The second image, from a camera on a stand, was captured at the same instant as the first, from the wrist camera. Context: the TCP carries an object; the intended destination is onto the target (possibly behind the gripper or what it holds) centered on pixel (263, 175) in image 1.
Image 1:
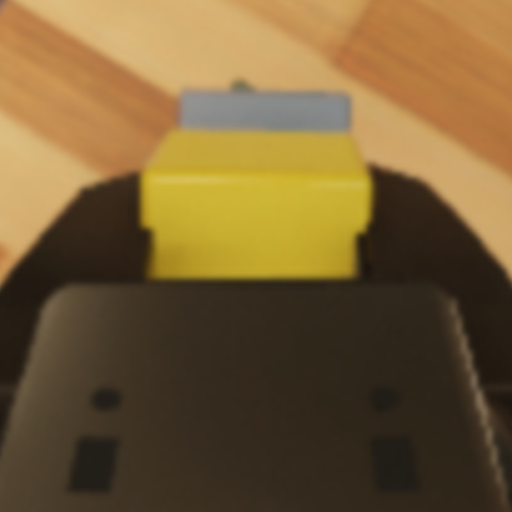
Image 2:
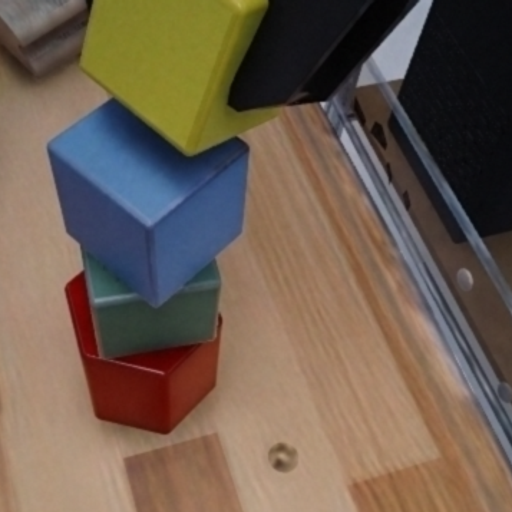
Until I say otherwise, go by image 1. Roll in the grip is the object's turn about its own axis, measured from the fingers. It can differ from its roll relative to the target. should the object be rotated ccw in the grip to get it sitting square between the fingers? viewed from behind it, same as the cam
yes
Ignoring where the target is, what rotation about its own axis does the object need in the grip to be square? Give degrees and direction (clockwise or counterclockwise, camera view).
2° counterclockwise
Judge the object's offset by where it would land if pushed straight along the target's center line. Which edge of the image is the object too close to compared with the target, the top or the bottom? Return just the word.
bottom
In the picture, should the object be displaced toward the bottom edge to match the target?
No
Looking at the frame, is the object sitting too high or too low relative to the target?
Too low
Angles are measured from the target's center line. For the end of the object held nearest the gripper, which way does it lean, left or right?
left
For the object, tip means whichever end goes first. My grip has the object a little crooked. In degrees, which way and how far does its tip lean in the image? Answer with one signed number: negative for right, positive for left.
-3°
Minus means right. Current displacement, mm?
0.8 mm
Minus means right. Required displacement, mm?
-0.8 mm
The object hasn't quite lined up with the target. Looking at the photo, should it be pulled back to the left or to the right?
It should be pulled back to the right.
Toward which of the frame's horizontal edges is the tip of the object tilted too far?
Toward the top edge
